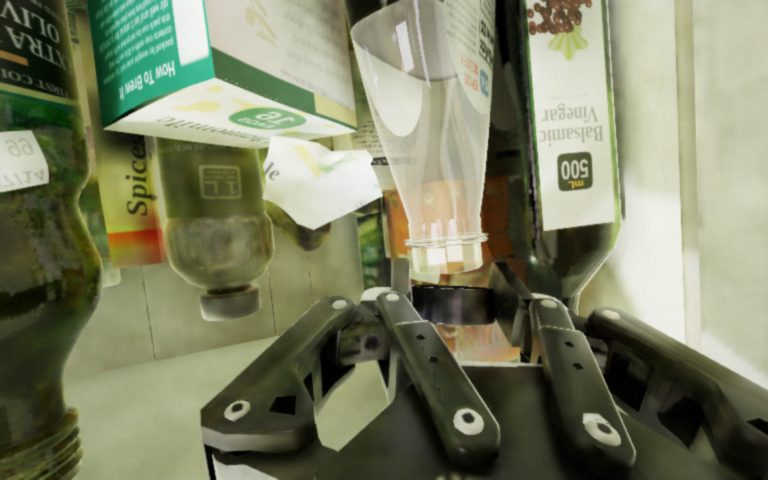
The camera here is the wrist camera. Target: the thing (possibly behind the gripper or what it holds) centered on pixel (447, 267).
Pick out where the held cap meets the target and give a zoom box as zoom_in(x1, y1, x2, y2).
zoom_in(380, 230, 510, 360)
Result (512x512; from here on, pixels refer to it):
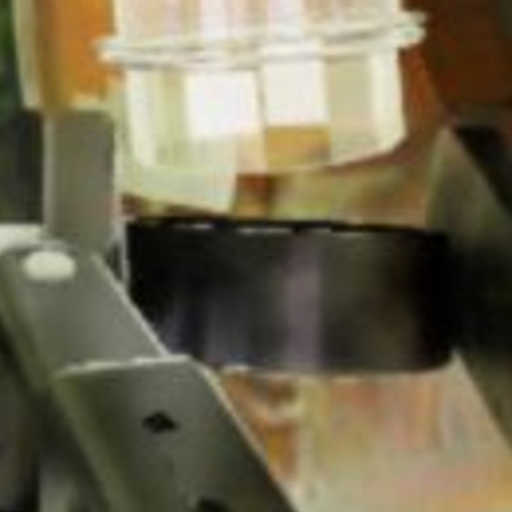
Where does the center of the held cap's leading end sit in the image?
(278, 221)
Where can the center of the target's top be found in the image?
(266, 148)
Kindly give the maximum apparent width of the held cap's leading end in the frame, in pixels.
334
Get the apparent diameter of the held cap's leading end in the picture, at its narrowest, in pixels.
16
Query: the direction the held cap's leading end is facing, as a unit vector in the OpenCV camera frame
[0.02, -1.00, 0.08]
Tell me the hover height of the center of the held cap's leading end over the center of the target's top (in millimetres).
6.8
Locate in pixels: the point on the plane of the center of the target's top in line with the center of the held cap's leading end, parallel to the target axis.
(273, 164)
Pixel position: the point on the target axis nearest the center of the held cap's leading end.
(270, 201)
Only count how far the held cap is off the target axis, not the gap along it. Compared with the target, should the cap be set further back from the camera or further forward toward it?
Further back
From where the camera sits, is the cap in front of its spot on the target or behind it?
in front
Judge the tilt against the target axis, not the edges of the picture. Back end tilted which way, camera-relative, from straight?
Toward the camera.
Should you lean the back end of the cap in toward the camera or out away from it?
away
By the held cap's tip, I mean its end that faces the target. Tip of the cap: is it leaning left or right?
Right.
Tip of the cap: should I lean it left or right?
Left.
